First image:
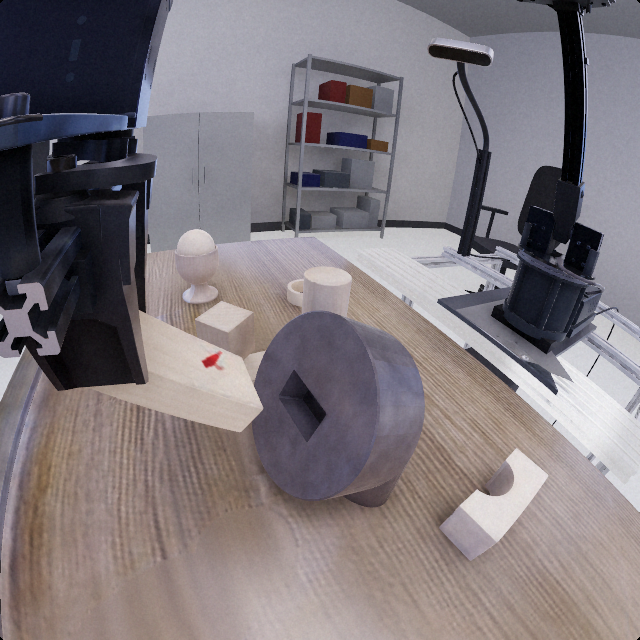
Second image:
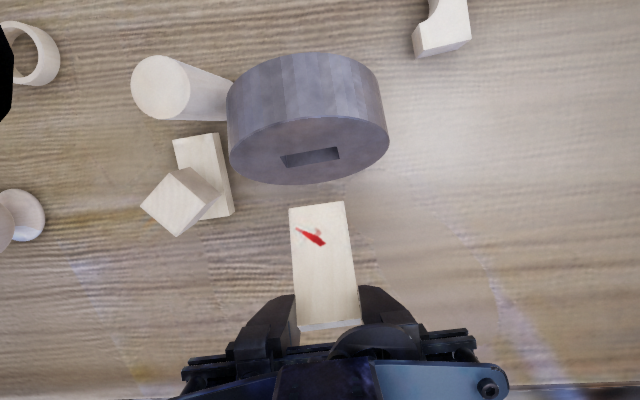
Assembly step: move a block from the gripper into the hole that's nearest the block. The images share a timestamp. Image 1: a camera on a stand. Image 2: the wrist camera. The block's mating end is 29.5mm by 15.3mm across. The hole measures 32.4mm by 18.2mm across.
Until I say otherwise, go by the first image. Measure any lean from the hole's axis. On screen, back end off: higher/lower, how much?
Higher, 9°

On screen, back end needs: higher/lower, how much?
Lower, 9°

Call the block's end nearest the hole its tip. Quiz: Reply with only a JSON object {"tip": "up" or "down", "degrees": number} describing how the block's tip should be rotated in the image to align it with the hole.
{"tip": "up", "degrees": 9}

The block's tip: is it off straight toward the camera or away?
Away, by 9°.

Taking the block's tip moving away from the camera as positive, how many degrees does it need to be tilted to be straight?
-9°

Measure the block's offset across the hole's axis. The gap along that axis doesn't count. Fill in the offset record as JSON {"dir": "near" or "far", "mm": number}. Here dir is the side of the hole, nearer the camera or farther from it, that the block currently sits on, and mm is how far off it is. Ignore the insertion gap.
{"dir": "near", "mm": 2.2}

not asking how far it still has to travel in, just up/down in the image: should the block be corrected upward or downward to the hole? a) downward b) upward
a

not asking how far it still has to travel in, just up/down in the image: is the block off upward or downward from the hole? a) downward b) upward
b

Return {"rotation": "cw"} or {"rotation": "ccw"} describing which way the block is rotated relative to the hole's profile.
{"rotation": "cw"}
